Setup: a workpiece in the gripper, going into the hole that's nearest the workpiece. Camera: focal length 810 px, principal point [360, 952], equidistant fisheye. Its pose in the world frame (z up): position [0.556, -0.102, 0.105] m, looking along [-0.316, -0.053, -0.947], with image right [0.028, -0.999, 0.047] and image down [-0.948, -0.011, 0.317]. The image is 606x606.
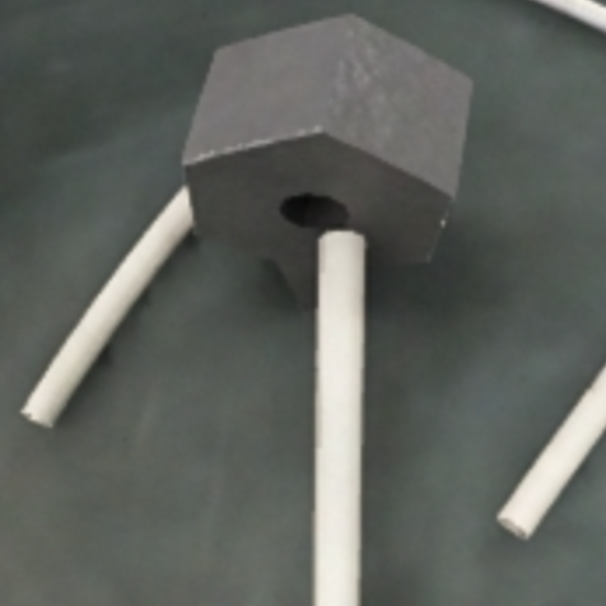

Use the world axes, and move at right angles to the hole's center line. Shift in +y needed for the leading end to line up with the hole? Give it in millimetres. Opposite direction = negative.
+4
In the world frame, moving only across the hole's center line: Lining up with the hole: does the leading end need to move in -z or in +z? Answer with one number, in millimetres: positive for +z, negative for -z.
+3
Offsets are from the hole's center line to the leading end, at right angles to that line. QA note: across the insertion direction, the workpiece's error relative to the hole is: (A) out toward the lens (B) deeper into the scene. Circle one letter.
B
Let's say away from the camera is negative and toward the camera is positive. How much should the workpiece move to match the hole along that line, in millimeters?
+3 mm
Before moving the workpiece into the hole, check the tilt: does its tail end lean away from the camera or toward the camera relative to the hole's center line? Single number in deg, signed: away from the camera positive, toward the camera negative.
+7
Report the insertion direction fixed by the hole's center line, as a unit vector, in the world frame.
[0.99, -0.11, 0.00]
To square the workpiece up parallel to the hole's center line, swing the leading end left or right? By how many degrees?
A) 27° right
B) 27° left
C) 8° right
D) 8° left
C
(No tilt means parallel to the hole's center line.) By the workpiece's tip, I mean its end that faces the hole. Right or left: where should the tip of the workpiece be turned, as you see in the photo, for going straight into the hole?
right
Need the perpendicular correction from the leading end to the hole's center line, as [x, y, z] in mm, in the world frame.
[0.4, 3.6, 3.0]
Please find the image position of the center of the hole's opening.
[314, 212]
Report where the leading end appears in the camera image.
[342, 239]
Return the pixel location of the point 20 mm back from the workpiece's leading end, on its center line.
[339, 382]
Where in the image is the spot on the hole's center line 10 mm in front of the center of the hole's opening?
[301, 276]
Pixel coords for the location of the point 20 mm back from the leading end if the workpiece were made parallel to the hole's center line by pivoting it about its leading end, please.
[318, 374]
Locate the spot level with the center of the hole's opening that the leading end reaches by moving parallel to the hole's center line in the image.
[344, 227]
